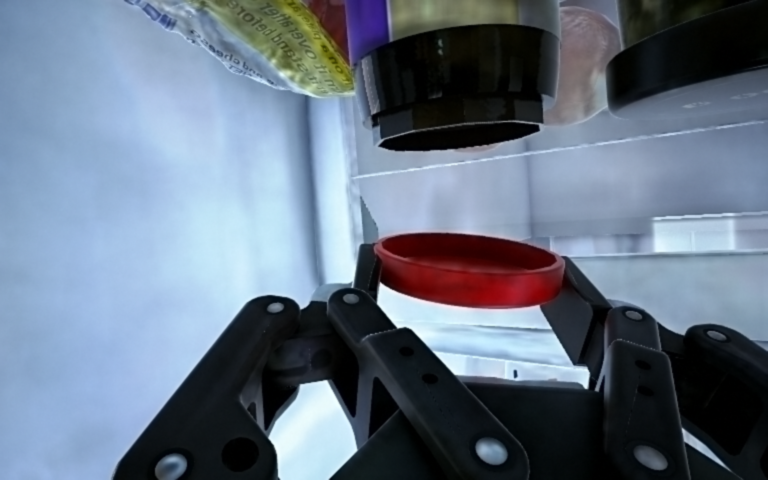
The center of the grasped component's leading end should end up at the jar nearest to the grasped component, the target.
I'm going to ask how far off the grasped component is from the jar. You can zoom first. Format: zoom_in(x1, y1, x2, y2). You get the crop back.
zoom_in(270, 20, 600, 350)
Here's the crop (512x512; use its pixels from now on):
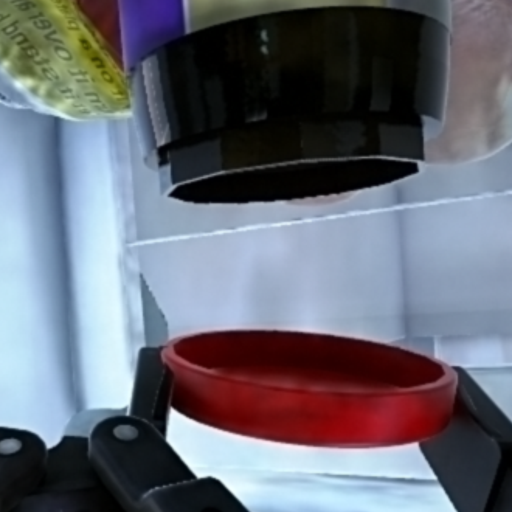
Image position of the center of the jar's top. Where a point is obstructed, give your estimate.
(290, 184)
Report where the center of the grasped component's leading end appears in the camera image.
(304, 355)
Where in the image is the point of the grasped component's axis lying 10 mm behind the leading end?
(300, 398)
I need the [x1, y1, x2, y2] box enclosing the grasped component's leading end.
[161, 328, 457, 393]
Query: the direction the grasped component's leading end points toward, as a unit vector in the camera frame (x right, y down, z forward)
[0.05, -0.98, -0.19]
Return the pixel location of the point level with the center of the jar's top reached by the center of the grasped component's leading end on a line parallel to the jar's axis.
(292, 184)
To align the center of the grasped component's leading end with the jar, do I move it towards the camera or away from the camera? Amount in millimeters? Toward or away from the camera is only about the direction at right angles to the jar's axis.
Unclear from this view: somewhere between 5.0 mm towards and 6.0 mm away. I'd look again from closer, or from another side.
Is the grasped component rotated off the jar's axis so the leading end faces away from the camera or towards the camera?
towards
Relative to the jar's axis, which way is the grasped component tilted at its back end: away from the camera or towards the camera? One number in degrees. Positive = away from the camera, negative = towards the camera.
6
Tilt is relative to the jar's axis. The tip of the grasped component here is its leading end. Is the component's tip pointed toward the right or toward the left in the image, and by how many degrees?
Toward the right, 9°
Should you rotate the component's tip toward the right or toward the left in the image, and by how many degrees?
Toward the left, 9°
